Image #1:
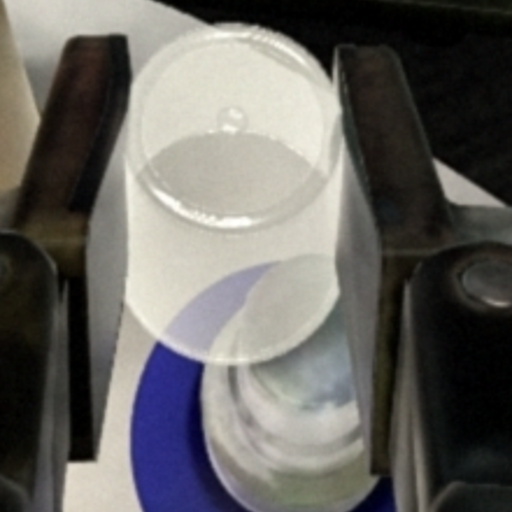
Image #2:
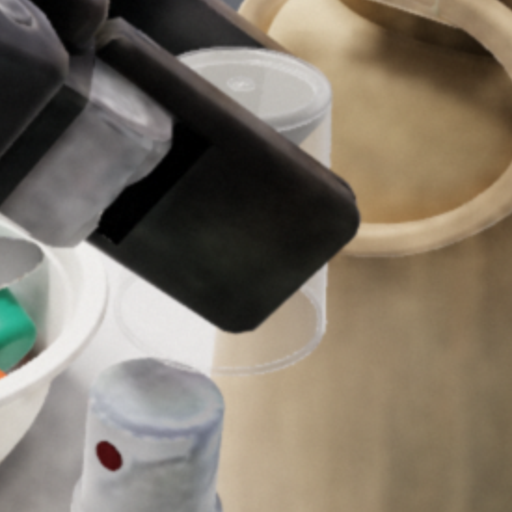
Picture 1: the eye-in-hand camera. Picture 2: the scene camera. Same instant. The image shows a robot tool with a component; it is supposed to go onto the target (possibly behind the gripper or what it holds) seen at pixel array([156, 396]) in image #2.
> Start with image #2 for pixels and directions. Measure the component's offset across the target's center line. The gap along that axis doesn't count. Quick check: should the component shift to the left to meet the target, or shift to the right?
It should shift to the left.
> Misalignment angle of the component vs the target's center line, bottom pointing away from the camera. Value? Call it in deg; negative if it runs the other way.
0
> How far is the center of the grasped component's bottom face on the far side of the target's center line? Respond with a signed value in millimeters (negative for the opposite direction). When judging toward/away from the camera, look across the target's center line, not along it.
11
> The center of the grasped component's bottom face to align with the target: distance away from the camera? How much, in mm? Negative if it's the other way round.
-11
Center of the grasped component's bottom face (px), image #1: [230, 239]
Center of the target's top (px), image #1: [316, 328]
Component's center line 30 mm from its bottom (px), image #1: [232, 133]
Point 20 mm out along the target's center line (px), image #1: [327, 272]
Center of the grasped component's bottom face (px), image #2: [218, 314]
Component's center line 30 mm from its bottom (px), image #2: [239, 105]
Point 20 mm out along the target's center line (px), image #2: [167, 263]
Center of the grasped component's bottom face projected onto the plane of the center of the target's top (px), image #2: [213, 352]
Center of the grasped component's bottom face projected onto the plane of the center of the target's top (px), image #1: [230, 257]
